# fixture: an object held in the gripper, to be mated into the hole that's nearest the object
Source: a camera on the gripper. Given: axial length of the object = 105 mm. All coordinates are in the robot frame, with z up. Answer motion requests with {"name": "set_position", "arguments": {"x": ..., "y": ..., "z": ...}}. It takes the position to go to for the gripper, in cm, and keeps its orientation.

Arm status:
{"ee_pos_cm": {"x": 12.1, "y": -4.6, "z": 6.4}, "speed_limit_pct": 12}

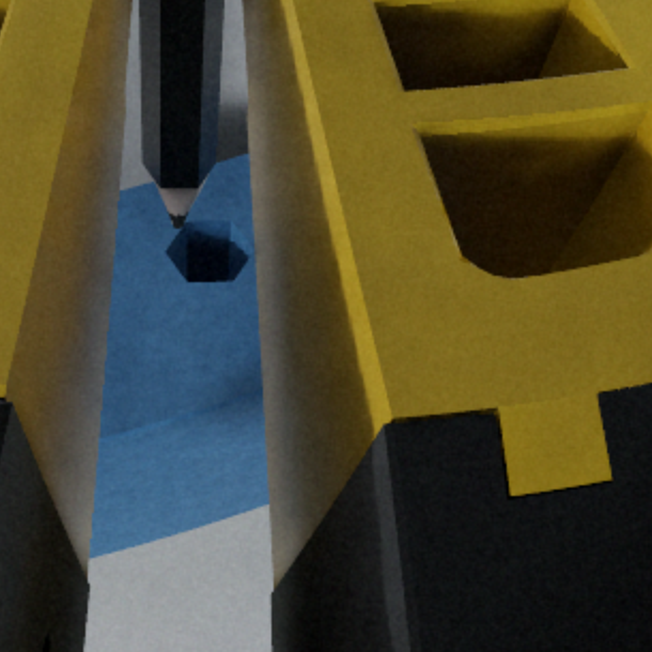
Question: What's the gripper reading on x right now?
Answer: 12.1 cm
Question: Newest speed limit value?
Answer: 12%
